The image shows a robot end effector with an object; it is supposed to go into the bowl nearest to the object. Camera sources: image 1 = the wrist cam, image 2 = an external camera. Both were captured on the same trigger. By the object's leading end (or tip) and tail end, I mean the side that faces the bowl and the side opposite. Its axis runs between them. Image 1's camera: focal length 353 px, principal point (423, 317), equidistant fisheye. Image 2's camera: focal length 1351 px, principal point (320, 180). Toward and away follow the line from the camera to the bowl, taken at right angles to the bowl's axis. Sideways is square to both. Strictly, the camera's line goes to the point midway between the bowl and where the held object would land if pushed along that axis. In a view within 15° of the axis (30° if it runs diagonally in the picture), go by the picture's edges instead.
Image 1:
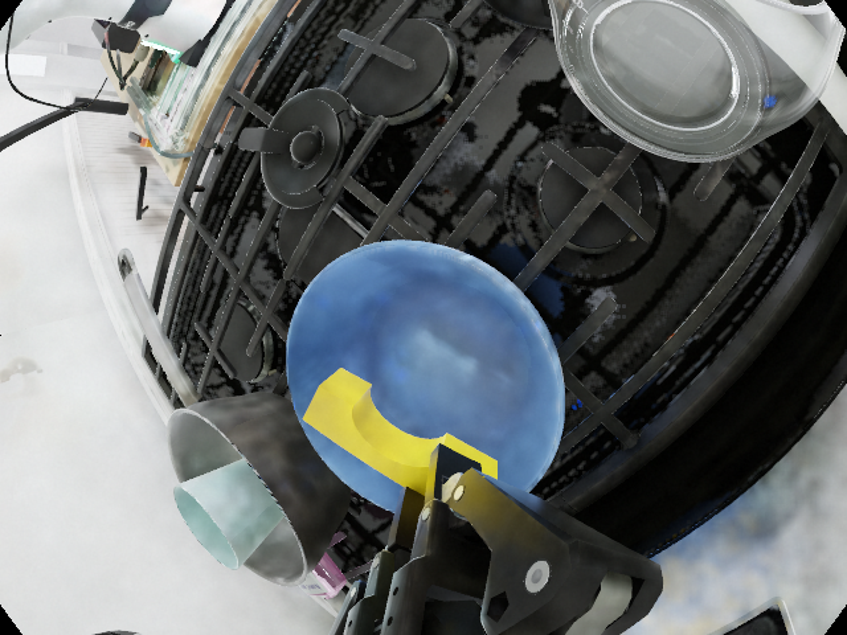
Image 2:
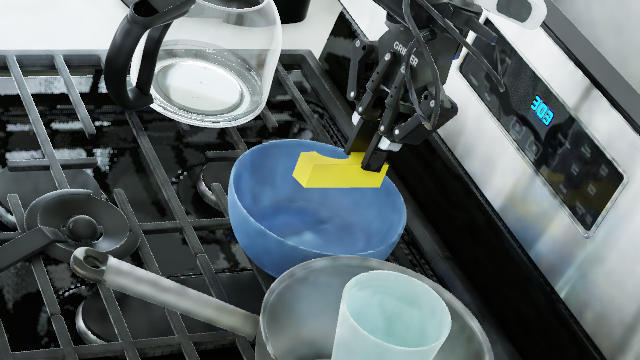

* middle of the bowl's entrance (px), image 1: (401, 402)
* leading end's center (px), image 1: (409, 431)
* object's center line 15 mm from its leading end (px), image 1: (401, 447)
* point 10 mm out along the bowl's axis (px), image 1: (392, 410)
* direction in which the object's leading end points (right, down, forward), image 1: [0.20, -0.19, 0.96]
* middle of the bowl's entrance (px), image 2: (319, 194)
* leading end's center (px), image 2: (335, 180)
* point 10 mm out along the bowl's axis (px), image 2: (322, 186)
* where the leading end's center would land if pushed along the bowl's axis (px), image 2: (331, 193)
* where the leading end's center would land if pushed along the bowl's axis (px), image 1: (420, 418)
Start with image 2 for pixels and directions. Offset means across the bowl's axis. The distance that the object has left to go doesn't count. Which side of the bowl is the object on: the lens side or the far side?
the far side
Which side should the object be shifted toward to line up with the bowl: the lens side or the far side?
the lens side
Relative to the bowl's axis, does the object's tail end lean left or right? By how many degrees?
3° right
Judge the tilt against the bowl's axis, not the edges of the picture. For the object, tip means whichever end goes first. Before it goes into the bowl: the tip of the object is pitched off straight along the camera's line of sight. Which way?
Toward the lens
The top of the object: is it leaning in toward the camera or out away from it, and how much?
Out away from the camera, 11 degrees
